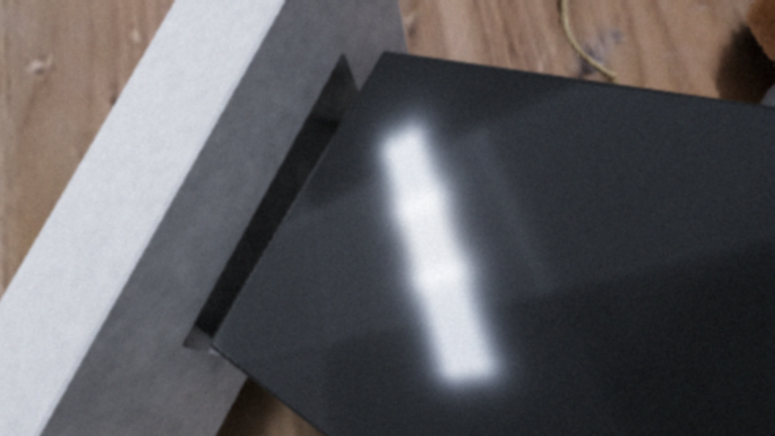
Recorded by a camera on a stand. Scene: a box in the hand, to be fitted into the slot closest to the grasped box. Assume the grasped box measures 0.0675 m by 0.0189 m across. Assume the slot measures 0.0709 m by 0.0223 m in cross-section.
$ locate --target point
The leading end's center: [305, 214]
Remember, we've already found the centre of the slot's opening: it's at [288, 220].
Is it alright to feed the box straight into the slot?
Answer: Not yet. Tilt the box's back end 5.8 degrees toward the top of the picture and 7.8 degrees toward the viewer, pivoting on its leading end. Shift the box 2.3 mm toward the bottom of the picture and 1.4 mm away from the viewer. Then push it straight in.
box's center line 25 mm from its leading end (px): [414, 262]
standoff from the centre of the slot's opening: 5.0 mm
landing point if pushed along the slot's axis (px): [288, 209]
